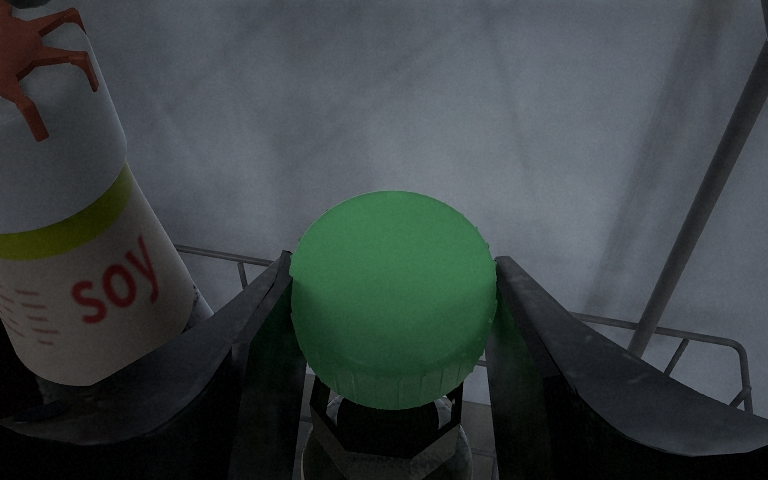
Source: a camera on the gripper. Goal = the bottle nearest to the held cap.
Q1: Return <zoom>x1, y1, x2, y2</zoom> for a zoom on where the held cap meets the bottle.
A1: <zoom>190, 80, 590, 480</zoom>
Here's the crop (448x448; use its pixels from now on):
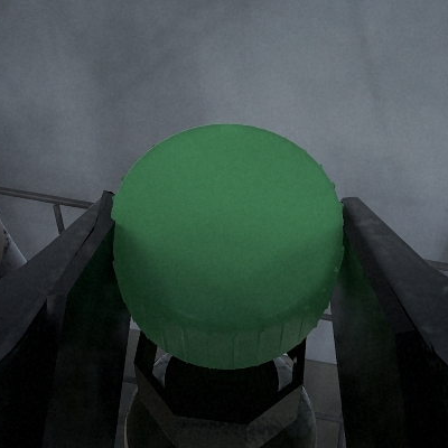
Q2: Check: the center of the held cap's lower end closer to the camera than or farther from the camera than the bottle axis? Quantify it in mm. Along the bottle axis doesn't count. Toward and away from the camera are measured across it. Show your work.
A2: Bottom at [226, 265], bottle at [223, 341]
Gap along the axis ≈ 11.4 mm
Pushed straight on, it lands at [226, 300]
Its miss has a component of 40.3 px farther from the camera
Scale that way ≈ 4.97 px/mm
Offset = 40.3 / 4.97 = 8.1 mm
So: 8.1 mm farther
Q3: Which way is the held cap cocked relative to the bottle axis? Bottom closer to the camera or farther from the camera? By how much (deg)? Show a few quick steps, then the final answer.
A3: Bottom at [226, 265]
10 mm back along its center line: [226, 239]
If it were straight, that would be at [226, 231]
The difference has a component of 8.0 px closer to the camera
At about 5.1 px/mm, that's 8.0 / 5.1 = 1.6 mm
Its upper end leans asin(1.6 / 10) = 9° that way, so its bottom points farther from the camera
So: 9° farther
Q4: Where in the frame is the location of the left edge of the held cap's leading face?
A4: [117, 265]
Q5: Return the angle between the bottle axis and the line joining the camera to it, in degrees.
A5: 28
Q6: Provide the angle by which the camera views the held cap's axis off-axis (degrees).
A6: 24
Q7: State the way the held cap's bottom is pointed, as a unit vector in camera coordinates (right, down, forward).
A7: [0.01, 0.51, 0.86]
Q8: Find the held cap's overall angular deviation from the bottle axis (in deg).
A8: 9
